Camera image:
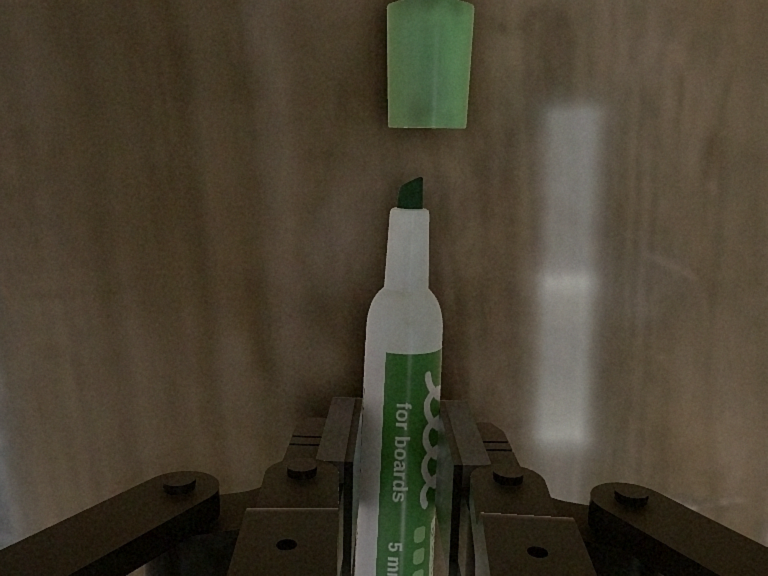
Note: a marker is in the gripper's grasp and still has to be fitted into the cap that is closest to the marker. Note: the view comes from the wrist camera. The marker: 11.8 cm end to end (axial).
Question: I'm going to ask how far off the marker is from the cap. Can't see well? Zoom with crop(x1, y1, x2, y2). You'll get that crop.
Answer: crop(310, 100, 550, 340)
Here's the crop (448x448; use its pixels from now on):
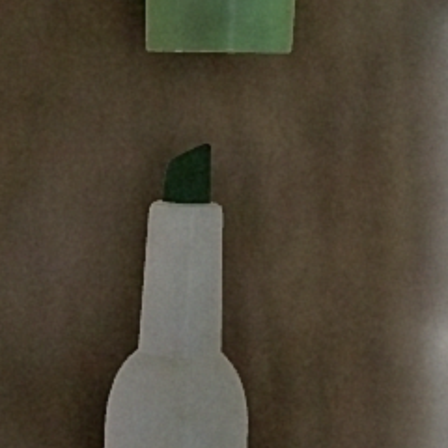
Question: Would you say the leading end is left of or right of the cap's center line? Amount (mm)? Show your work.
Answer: Leading end at (196, 142), cap at (218, 51)
Gap along the axis ≈ 9.6 mm
Pushed straight in, it lands at (198, 51)
Its miss has a component of 19.7 px left
Scale that way ≈ 9.32 px/mm
Offset = 19.7 / 9.32 = 2.1 mm
=> 2.1 mm left
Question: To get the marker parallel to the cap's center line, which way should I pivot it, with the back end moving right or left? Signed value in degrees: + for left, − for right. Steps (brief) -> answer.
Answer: Leading end at (196, 142)
20 mm back along its center line: (188, 324)
If it were straight, that would be at (191, 323)
The difference has a component of 3.5 px left
At about 8.98 px/mm, that's 3.5 / 8.98 = 0.4 mm
Its back end leans asin(0.4 / 20) = 1° that way, so its leading end points right
=> -1
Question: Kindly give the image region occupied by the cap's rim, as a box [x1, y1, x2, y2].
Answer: [174, 51, 262, 52]
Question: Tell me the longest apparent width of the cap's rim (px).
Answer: 89
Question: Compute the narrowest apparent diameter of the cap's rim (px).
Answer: 0
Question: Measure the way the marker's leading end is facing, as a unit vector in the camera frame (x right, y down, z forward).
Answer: [0.04, -0.98, -0.18]
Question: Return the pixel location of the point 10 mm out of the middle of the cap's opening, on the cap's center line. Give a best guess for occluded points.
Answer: (215, 145)
